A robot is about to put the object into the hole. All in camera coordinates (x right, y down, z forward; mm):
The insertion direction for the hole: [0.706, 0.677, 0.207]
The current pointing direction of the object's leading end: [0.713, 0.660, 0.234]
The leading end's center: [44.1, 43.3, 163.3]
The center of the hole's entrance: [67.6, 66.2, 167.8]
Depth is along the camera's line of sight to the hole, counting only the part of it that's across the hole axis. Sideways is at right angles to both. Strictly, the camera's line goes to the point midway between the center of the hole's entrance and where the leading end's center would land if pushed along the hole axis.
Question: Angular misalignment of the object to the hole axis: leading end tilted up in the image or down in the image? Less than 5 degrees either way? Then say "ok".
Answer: ok

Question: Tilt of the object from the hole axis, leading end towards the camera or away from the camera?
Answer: away

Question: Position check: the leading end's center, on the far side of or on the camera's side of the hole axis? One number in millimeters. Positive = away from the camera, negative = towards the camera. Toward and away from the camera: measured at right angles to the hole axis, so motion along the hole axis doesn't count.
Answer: 2.4
